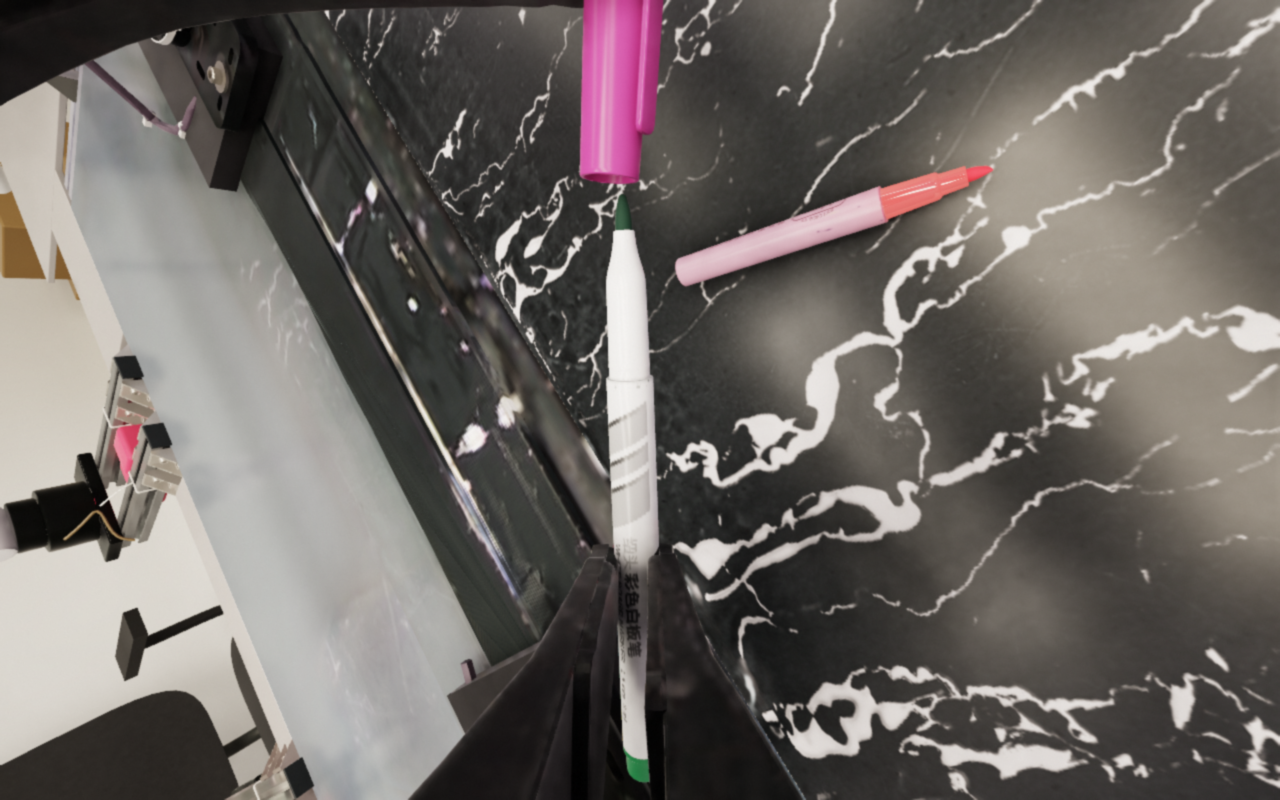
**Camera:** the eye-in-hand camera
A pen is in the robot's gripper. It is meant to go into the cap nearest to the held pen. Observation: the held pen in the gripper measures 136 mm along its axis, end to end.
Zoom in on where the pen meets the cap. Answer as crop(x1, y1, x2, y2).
crop(440, 120, 690, 370)
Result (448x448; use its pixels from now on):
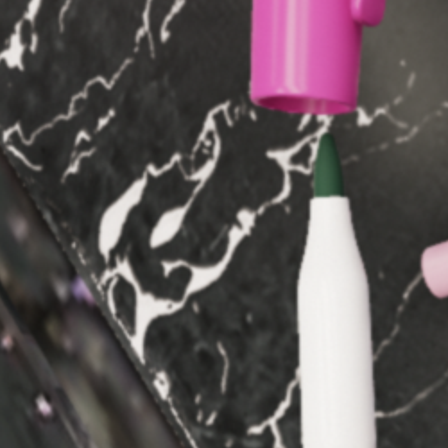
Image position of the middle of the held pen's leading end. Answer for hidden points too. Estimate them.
(326, 132)
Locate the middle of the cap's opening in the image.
(303, 105)
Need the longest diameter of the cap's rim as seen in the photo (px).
91
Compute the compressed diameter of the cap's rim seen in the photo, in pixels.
15
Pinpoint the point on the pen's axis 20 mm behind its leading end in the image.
(334, 320)
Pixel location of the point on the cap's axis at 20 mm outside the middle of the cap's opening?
(294, 305)
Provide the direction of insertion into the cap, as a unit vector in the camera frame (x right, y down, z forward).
[0.06, -0.97, -0.24]
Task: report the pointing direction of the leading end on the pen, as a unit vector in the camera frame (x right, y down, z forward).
[-0.03, -0.97, -0.22]
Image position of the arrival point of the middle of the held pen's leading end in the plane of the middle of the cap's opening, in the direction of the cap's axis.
(327, 115)
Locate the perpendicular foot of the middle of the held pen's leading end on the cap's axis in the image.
(302, 123)
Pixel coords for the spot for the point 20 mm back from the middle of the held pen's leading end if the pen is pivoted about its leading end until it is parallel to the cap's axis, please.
(317, 320)
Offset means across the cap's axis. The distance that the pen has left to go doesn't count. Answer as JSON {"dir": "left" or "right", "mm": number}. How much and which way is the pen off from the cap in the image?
{"dir": "right", "mm": 3}
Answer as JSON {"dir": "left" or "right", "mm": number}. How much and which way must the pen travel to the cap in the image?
{"dir": "left", "mm": 3}
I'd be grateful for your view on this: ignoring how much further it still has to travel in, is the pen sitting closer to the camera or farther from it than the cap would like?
farther
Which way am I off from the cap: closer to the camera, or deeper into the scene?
Deeper into the scene.
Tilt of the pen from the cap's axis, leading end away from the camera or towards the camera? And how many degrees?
1° away
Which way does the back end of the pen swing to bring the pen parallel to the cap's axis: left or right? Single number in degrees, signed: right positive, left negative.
-6
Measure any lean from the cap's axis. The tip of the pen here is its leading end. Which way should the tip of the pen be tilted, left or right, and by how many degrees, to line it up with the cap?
Right, 6 degrees
